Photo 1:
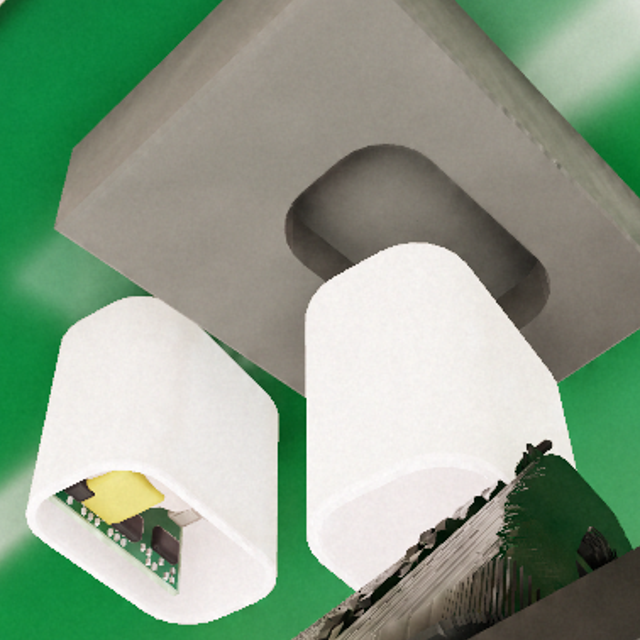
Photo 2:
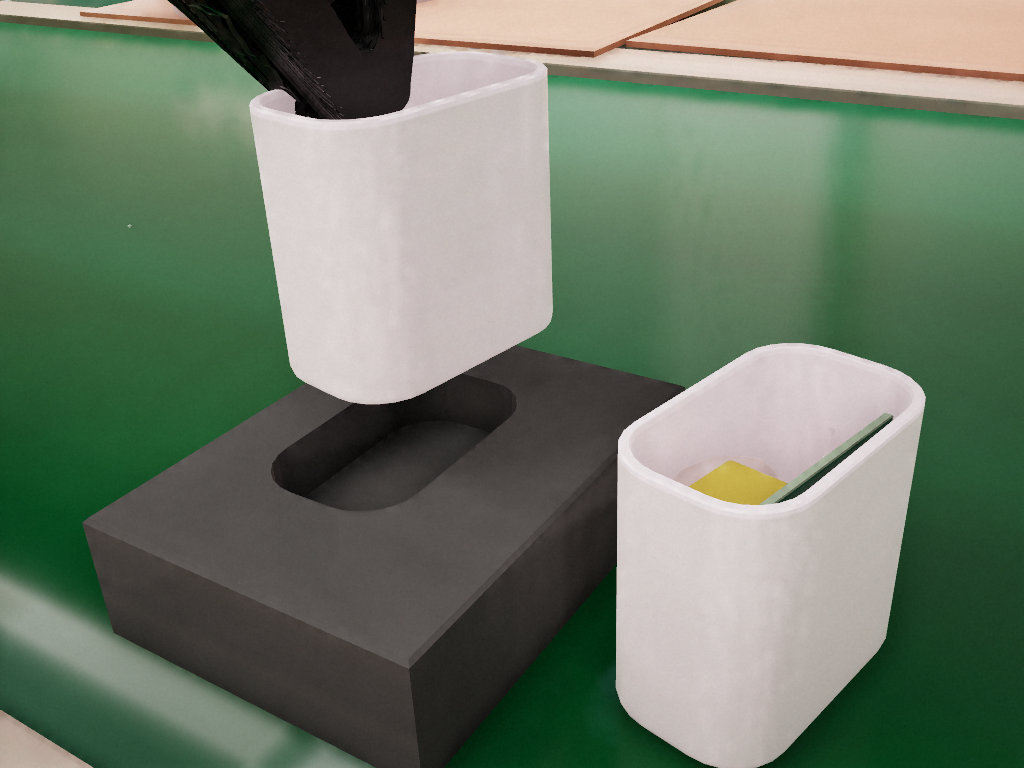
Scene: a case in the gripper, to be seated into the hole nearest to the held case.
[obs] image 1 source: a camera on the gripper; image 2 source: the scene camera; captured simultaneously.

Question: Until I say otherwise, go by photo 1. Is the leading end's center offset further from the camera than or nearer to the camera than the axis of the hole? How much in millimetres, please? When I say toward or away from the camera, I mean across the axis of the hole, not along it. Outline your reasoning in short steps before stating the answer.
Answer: Photo 1: leading end at (437, 356), hole at (422, 262)
Photo 2: leading end at (426, 341), hole at (399, 432)
Let g be the gap along the axis, d the offset away from photo 1's camera, and s the offset to the right in photo 1
s ≈ 0.4 mm
In photo 1 it looks 14.6 mm out along the axis: 0.62 g + 0.79 d = 14.6
In photo 2 it looks 14.4 mm out along the axis: 0.86 g + 0.11 d + 0.49 s = 14.4
Solving: g = 15.7 mm, d = 6.1 mm
Answer: Further, 6.1 mm
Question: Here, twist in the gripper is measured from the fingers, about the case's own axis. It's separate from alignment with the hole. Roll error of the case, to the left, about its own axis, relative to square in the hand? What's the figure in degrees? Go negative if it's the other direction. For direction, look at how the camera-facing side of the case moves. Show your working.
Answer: Across its leading end, its midline runs from (365, 392) to (511, 317)
Square in the fingers, that would run from (373, 399) to (504, 310)
So it's rolled about 8° to the right
Answer: -8
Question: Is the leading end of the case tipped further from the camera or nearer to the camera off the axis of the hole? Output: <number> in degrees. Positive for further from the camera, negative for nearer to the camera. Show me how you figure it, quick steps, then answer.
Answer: If it were straight, the case would be seen about 43° from end-on
It's seen about 43° from end-on
Its tail end leans 43 - 43 = 0°
Answer: 0
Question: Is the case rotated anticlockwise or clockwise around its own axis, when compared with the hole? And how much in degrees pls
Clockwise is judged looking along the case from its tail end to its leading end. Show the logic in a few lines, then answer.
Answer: Across its leading end, its midline runs from (365, 392) to (511, 317)
Matched to the hole, that would run from (374, 400) to (502, 308)
So it's rolled about 10° clockwise
Answer: Clockwise, 10°
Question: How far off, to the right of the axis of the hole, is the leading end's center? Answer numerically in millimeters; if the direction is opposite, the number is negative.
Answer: 0.4
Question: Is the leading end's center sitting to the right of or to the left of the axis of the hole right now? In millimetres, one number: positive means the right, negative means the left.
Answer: 0.4
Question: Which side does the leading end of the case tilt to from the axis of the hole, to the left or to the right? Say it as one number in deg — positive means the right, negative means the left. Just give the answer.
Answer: 0
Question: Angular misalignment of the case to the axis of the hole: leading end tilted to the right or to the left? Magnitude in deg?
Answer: 0°
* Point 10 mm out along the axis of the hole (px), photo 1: (427, 302)
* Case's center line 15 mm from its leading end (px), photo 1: (445, 425)
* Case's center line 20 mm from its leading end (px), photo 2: (416, 225)
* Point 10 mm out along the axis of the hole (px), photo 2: (394, 380)
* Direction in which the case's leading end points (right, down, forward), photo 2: [0.04, 0.88, 0.48]
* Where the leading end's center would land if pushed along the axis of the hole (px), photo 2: (434, 423)
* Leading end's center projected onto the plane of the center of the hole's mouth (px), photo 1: (428, 291)
